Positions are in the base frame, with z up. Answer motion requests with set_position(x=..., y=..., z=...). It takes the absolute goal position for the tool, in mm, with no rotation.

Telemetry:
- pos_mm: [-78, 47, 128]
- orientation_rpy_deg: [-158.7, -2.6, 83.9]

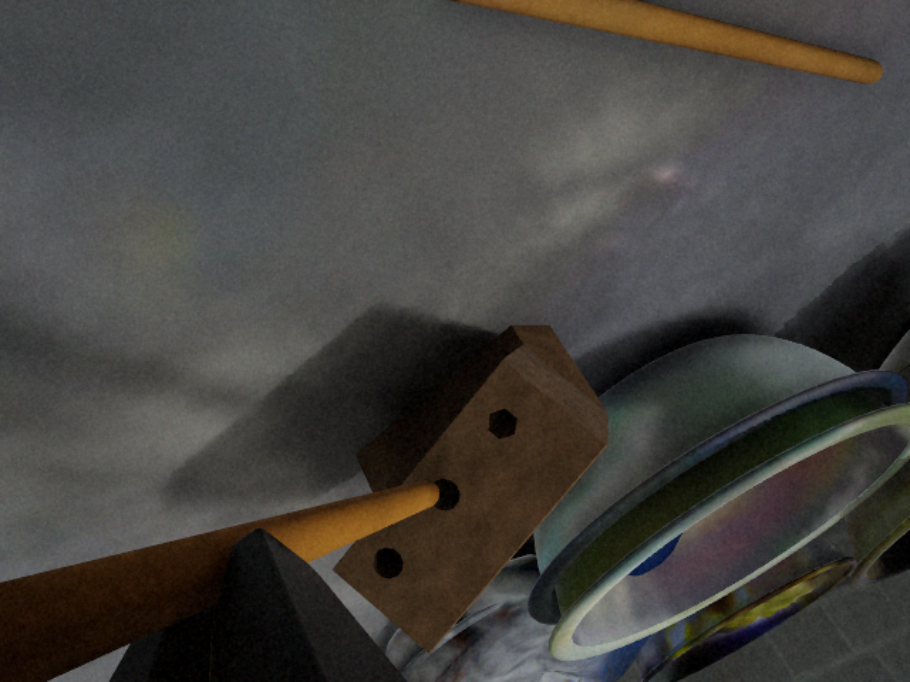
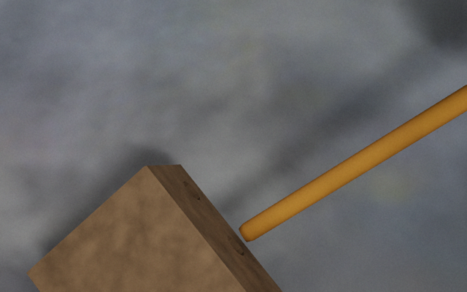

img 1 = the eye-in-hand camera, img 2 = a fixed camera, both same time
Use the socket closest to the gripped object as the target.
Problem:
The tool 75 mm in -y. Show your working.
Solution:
Now at [-78, 47, 128]
Move by [0, -75, 0]
x: -78 + 0 = -78
y: 47 - 75 = -28
z: 128 + 0 = 128
Final answer: set_position(x=-78, y=-28, z=128)
